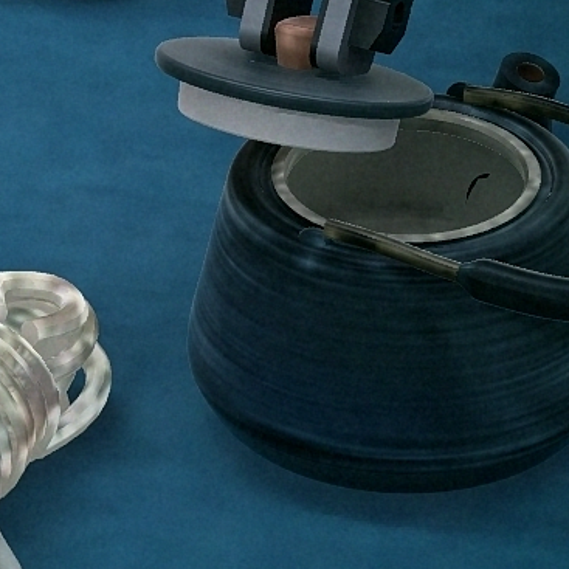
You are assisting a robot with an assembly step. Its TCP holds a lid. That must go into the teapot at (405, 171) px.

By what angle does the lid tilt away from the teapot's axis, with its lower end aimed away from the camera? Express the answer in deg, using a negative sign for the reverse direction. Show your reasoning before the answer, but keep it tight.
If it were straight, the lid would be seen about 60° from end-on
It's seen about 79° from end-on
Its tail end leans 79 - 60 = 19° away from the camera, so its lower end points toward the camera
Final answer: -19
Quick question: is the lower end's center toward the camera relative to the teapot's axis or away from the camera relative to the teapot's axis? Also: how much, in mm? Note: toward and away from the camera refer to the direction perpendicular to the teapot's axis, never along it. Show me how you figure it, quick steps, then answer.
Lower end at (285, 125), teapot at (405, 171)
Gap along the axis ≈ 13.5 mm
Pushed straight in, it lands at (285, 179)
Its miss has a component of 9.1 px toward the camera
Scale that way ≈ 2.29 px/mm
Offset = 9.1 / 2.29 = 4.0 mm
Final answer: 4.0 mm toward
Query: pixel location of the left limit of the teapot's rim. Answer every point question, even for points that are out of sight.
(284, 169)
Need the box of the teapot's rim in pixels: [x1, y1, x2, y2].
[285, 112, 526, 233]
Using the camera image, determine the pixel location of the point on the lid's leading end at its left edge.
(177, 107)
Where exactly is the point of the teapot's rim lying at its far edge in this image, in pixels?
(405, 112)
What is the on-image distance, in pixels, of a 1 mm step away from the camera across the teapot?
2.3
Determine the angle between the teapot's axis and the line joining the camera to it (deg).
60
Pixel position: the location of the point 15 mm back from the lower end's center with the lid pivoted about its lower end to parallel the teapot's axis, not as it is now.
(286, 65)
